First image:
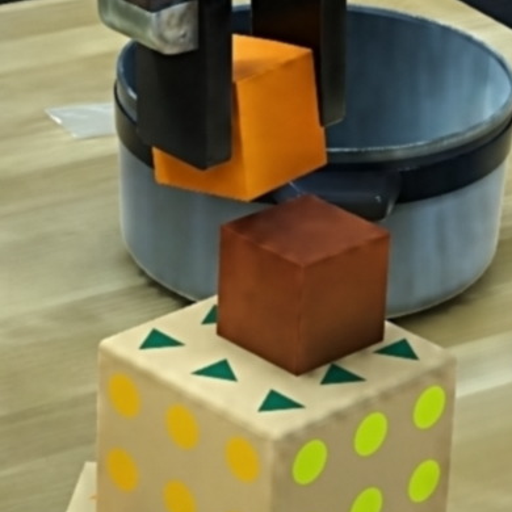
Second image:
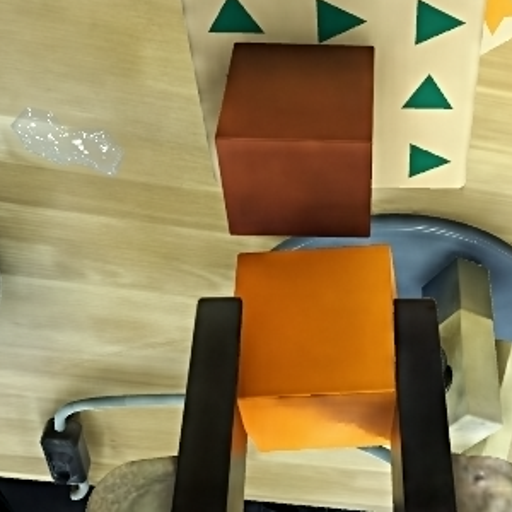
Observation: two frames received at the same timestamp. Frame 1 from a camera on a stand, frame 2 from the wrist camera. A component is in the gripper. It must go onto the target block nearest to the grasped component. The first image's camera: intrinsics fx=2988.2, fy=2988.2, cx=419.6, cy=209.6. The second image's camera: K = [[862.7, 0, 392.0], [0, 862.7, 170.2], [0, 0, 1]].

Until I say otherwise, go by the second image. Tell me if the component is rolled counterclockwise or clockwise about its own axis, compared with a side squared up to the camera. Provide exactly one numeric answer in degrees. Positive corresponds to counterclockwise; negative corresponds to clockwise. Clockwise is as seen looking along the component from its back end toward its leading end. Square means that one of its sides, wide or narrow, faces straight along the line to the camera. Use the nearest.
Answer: 8
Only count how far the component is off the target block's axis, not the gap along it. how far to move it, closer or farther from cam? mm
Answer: closer, 14 mm
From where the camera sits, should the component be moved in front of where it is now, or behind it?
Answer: in front
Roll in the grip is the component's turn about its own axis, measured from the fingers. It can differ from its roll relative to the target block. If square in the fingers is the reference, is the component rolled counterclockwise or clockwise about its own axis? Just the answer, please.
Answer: counterclockwise
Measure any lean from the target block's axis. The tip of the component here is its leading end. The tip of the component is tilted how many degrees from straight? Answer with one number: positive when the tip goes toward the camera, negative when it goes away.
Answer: +8°
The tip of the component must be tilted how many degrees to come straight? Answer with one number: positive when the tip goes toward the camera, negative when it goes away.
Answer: -8°
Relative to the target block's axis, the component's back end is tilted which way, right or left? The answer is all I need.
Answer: right
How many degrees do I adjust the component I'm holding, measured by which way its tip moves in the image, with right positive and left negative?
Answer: 3°
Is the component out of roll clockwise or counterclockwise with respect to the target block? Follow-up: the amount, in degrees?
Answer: counterclockwise, 6 degrees
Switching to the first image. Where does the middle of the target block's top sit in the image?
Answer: [305, 227]
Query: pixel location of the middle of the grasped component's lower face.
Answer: [241, 173]
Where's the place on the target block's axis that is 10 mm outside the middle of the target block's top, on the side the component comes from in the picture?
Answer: [307, 183]
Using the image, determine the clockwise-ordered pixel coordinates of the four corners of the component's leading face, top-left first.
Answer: [155, 183], [236, 146], [328, 164], [248, 202]
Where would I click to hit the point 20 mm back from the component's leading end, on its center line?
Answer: [232, 81]
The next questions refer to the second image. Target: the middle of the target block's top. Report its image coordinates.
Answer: [296, 192]
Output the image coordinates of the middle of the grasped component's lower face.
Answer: [323, 283]
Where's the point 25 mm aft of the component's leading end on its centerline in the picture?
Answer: [321, 422]
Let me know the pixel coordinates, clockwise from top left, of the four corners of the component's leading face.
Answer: [236, 252], [389, 242], [399, 310], [265, 318]
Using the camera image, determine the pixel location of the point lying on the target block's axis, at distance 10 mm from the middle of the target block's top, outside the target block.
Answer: [292, 237]
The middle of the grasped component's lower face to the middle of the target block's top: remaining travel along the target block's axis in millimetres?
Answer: 8 mm
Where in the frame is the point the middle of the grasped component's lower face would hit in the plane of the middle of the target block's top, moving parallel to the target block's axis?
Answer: [325, 246]
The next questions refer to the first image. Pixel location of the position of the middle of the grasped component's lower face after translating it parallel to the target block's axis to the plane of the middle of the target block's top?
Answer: [240, 210]
